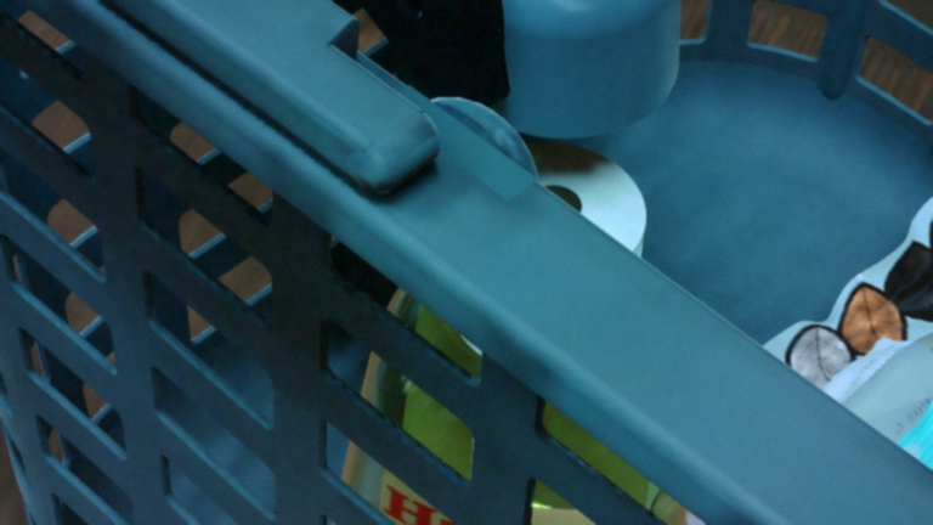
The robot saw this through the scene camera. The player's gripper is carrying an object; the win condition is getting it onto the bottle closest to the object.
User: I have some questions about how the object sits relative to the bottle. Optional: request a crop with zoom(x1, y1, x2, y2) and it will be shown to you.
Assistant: zoom(330, 0, 780, 450)
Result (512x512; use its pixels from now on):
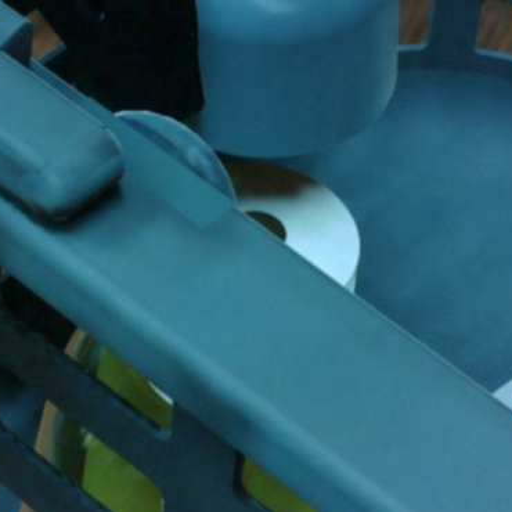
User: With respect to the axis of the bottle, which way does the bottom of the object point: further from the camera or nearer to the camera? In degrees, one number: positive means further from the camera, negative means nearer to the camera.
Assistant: -2
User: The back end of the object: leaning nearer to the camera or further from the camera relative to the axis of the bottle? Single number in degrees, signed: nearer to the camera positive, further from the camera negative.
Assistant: -2
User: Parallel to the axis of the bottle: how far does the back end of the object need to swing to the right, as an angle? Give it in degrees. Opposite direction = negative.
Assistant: 5
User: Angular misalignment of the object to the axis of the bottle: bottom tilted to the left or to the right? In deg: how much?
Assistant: Right, 5°
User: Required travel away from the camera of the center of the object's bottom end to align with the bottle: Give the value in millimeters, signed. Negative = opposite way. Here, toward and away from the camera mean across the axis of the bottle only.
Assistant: -11.2
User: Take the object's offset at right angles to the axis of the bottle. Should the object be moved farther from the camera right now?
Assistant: No
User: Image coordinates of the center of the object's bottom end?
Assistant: (265, 68)
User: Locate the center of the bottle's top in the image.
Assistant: (256, 232)
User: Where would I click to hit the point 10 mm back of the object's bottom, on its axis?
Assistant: (267, 10)
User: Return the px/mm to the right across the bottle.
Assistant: 7.6
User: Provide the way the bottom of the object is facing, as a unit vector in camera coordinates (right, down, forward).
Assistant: [0.00, 0.69, 0.72]
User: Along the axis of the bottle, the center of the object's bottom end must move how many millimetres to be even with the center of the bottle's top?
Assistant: 19.1 mm
